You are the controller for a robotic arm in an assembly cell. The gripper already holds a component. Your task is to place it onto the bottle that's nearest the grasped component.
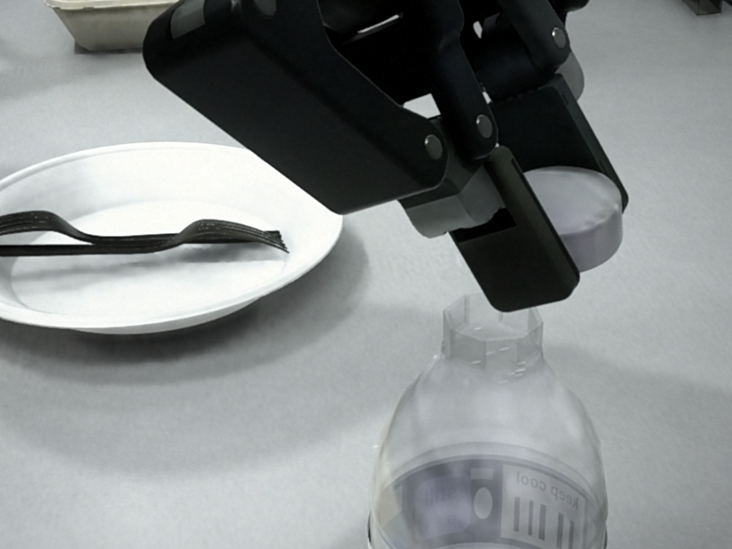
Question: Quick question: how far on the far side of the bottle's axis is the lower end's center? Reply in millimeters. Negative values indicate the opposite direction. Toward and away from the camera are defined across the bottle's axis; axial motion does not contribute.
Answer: 3.0
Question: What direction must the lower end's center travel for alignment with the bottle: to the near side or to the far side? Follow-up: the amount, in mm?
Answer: near side, 3.0 mm
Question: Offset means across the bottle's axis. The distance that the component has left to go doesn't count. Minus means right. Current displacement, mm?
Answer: -15.0 mm
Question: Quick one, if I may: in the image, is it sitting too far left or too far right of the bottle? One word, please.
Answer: right
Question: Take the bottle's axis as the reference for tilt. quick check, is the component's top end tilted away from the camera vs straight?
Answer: no
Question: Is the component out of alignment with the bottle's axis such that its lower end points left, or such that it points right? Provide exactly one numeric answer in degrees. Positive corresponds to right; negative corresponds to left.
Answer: 6.4
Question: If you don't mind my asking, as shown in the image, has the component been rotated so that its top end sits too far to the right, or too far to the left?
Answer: Its top end sits 6.4° too far to the left.
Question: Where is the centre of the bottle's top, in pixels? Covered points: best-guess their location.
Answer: (492,315)
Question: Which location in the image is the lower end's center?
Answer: (559,240)
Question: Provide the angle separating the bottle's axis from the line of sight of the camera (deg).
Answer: 59.5°
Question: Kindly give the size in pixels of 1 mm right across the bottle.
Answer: 4.2
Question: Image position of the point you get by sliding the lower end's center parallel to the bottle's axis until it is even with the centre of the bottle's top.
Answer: (555,311)
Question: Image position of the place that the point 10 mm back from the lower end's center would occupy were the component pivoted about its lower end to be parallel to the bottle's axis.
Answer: (561,202)
